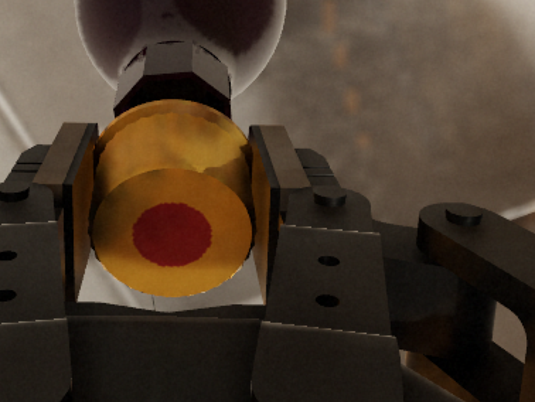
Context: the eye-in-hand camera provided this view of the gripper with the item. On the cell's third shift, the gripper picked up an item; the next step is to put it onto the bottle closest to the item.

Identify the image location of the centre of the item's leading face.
(172, 172)

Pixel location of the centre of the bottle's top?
(174, 125)

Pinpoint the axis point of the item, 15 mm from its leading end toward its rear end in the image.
(172, 218)

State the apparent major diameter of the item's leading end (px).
166 px

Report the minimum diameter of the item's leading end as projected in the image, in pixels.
140 px

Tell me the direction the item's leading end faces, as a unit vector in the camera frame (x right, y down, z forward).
[0.01, -0.45, 0.89]

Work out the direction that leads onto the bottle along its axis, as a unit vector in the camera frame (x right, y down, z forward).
[0.03, -0.44, 0.90]

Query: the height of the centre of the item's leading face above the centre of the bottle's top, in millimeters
12.7 mm

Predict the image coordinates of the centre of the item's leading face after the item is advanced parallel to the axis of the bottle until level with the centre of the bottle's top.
(174, 140)

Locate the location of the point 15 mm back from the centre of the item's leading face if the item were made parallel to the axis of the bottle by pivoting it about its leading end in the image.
(170, 217)

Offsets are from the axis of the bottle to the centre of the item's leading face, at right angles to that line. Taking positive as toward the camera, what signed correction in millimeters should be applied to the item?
+3.7 mm

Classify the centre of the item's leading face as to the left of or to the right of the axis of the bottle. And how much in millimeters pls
right, 0.2 mm

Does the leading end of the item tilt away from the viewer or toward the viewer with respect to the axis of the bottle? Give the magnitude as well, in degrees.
toward, 1 degree
